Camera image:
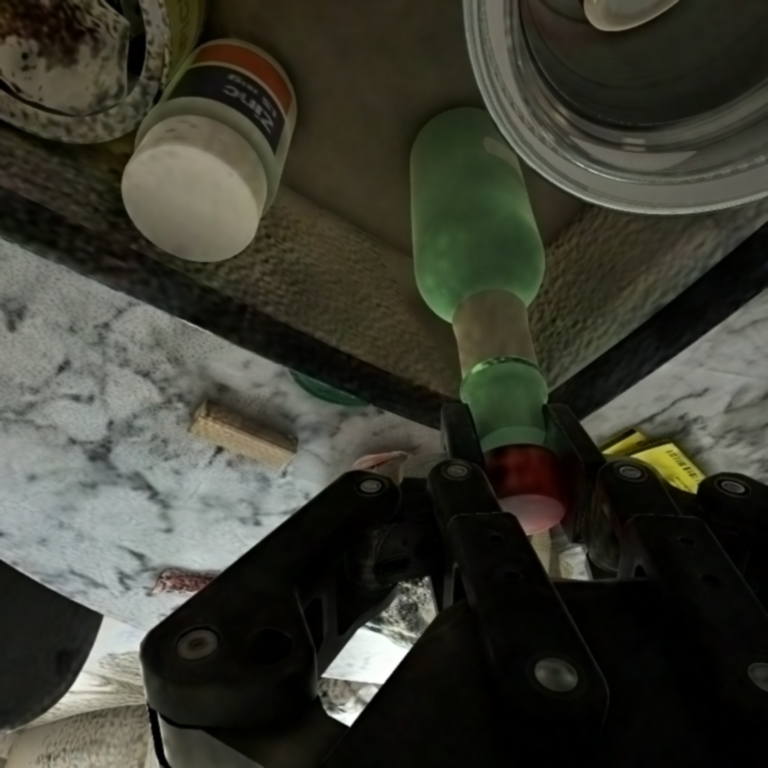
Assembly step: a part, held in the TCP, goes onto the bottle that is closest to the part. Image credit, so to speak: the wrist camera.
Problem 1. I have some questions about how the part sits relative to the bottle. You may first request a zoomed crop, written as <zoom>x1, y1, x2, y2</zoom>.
<zoom>390, 350, 580, 540</zoom>
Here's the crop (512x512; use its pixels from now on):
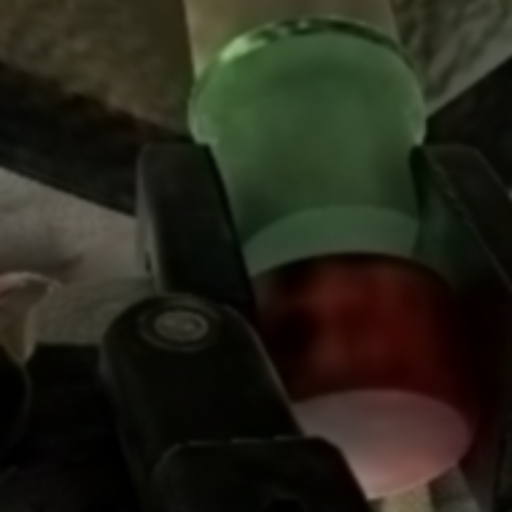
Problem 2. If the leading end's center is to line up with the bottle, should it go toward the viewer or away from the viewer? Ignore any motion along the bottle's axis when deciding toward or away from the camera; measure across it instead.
away
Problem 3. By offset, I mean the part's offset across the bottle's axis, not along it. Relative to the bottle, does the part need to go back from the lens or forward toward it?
Back from the lens, 8.8 mm.
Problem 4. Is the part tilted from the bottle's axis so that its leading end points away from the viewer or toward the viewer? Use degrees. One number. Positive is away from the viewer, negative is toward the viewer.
-3
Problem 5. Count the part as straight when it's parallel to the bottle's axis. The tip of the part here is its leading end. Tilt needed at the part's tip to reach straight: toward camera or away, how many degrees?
Away, 3°
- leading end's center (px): [329, 321]
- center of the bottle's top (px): [334, 269]
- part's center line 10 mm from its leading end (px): [345, 414]
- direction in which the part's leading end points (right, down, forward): [-0.01, -0.76, 0.65]
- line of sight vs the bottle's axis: 53 degrees
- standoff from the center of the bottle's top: 12.4 mm
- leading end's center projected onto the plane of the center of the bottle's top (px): [311, 220]
